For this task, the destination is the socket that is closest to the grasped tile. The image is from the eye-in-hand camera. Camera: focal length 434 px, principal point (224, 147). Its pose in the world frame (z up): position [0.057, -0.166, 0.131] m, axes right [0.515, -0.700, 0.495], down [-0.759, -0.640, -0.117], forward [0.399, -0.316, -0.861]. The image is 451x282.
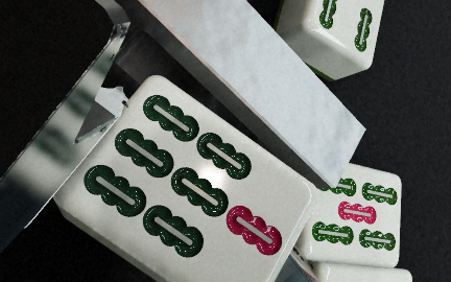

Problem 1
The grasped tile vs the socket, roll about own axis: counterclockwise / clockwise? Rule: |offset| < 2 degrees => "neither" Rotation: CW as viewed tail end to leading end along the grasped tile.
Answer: Counterclockwise
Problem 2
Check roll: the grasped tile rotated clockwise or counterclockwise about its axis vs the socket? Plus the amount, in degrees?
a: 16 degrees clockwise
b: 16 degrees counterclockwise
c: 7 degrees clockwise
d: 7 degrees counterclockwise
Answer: b
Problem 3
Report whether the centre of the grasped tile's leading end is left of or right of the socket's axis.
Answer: Right
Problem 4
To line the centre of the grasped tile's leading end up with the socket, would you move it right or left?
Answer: Left
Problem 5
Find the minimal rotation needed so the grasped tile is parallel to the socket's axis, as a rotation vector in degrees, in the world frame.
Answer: [0, 1, 0]
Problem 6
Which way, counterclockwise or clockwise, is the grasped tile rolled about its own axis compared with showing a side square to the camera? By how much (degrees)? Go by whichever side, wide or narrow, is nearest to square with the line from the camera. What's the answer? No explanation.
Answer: Clockwise, 3 degrees
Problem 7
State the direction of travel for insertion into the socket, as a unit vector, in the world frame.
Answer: [1.00, 0.00, 0.00]
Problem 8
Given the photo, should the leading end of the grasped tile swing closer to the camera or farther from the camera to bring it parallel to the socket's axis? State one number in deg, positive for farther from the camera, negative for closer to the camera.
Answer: 1
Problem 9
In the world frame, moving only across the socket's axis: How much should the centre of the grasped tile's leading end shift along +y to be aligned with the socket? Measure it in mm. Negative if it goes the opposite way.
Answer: 8.7
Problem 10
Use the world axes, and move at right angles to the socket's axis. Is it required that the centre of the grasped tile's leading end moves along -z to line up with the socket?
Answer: Yes
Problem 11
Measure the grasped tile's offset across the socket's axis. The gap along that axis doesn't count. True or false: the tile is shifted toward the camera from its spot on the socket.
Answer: True
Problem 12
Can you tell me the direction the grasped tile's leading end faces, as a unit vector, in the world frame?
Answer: [1.00, 0.00, 0.01]
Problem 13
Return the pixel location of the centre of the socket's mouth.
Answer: (195, 109)
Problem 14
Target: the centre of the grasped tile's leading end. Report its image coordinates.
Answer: (227, 143)
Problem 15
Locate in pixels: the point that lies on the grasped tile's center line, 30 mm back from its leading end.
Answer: (152, 255)
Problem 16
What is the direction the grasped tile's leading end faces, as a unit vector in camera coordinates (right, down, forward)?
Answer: [0.52, -0.76, 0.39]
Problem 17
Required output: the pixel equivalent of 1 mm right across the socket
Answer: 4.0
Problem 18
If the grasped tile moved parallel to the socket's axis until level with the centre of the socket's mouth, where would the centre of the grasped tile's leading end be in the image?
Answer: (240, 125)
